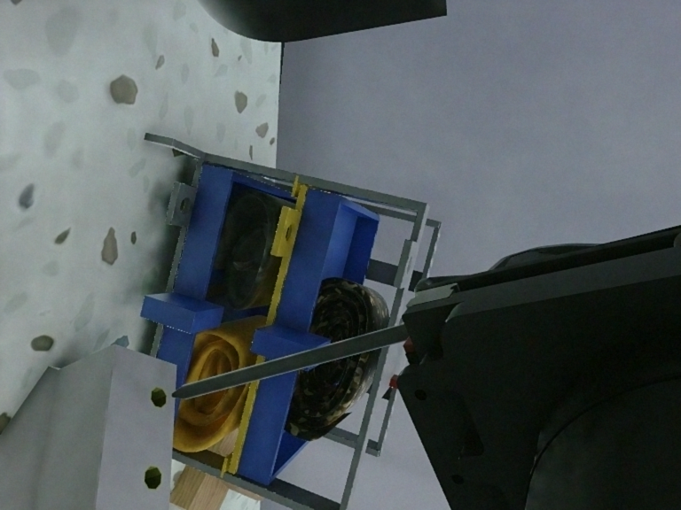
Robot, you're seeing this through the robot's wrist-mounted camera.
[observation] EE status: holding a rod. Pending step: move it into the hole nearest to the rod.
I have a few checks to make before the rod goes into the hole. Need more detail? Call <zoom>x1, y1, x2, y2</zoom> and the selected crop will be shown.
<zoom>90, 360, 200, 470</zoom>
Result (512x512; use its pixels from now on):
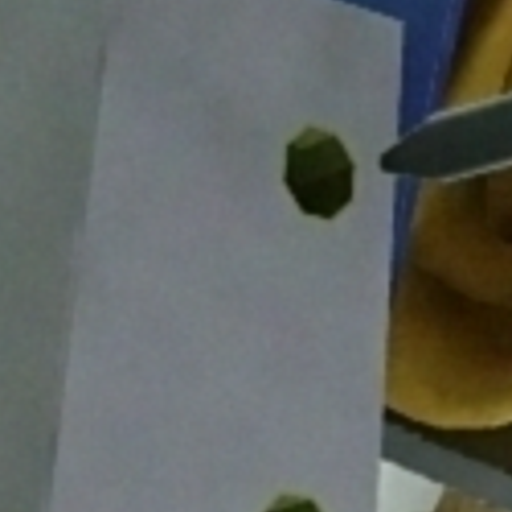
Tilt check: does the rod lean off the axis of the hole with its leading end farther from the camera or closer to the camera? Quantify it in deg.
0°
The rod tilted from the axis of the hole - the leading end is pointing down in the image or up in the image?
Up
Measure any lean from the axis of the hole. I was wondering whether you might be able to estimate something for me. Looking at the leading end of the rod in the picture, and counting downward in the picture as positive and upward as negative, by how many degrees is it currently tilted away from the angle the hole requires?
-4°
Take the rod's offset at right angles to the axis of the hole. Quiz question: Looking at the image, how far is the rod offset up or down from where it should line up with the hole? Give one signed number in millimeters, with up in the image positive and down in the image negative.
-1.4 mm
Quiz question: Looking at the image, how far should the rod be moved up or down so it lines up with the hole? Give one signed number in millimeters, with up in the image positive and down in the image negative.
+1.4 mm
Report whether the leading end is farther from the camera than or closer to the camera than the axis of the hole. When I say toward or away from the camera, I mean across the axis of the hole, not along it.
Closer
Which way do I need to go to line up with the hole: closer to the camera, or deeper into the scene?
Deeper into the scene.
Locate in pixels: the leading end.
(384, 163)
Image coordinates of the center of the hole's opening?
(319, 173)
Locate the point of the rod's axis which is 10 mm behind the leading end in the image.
(461, 142)
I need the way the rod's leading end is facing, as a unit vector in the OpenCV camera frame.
[-0.87, 0.31, 0.38]
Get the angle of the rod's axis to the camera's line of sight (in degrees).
46
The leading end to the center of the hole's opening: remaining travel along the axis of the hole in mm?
12.0 mm
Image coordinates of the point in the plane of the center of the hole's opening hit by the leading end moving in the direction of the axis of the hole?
(298, 196)
